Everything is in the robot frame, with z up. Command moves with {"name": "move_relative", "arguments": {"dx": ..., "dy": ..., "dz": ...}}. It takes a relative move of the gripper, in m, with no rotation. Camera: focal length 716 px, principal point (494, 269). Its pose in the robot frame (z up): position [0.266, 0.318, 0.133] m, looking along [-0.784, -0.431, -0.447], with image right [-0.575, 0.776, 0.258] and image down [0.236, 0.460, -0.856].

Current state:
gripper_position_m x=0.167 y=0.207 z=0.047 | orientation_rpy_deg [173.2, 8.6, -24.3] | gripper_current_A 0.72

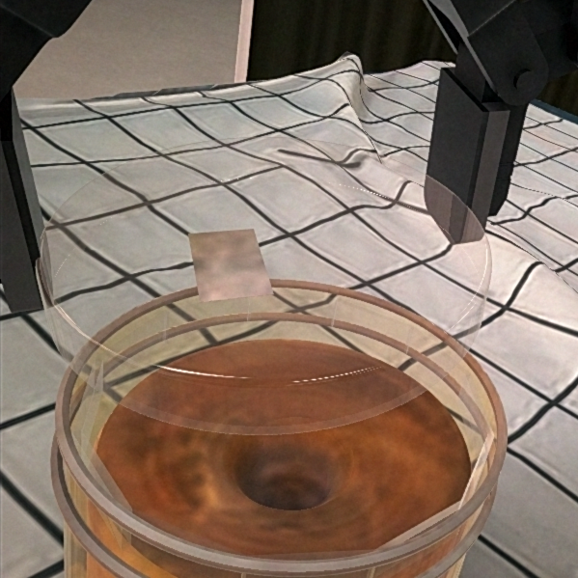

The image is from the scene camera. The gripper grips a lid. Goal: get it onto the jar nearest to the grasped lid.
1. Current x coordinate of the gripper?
0.167
